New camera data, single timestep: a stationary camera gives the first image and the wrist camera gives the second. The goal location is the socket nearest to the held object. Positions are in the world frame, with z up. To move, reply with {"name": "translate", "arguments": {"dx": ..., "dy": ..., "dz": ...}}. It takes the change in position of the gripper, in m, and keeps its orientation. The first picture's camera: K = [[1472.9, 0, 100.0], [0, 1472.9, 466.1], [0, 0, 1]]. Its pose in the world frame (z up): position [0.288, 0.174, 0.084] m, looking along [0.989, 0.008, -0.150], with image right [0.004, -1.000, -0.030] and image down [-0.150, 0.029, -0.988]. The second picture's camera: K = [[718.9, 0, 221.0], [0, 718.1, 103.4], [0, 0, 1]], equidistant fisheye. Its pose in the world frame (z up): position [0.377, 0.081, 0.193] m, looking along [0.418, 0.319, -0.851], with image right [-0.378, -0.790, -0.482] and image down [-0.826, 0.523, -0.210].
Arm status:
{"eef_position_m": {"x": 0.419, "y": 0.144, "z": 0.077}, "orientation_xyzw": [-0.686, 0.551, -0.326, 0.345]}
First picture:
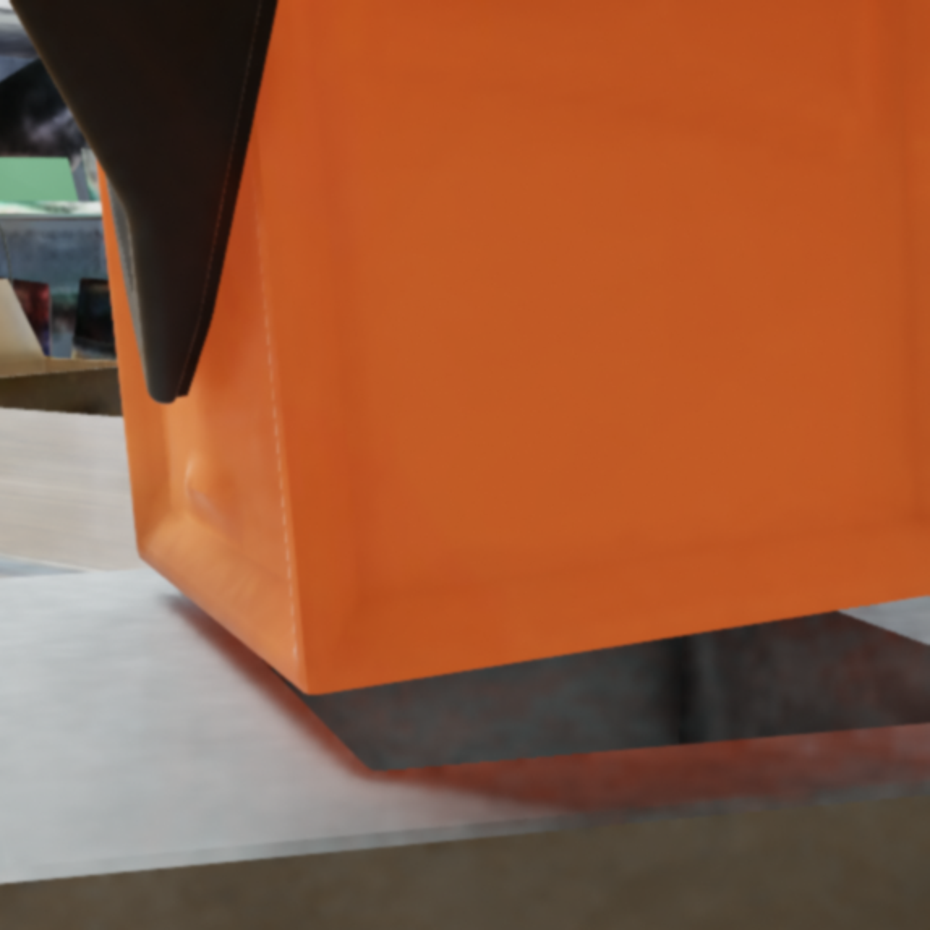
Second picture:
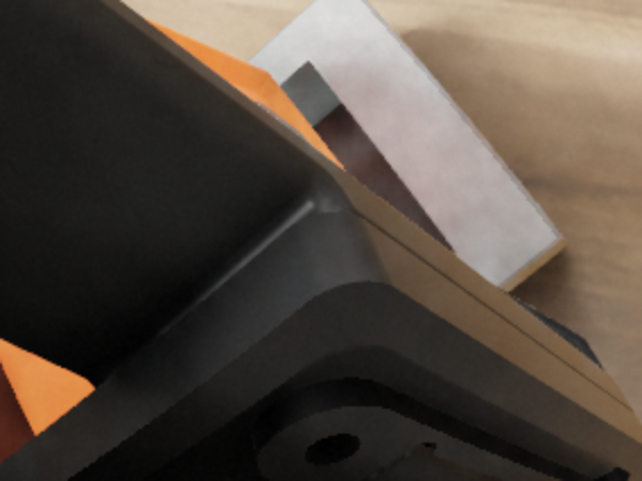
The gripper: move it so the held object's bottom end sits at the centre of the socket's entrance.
{"name": "translate", "arguments": {"dx": 0.001, "dy": -0.006, "dz": -0.006}}
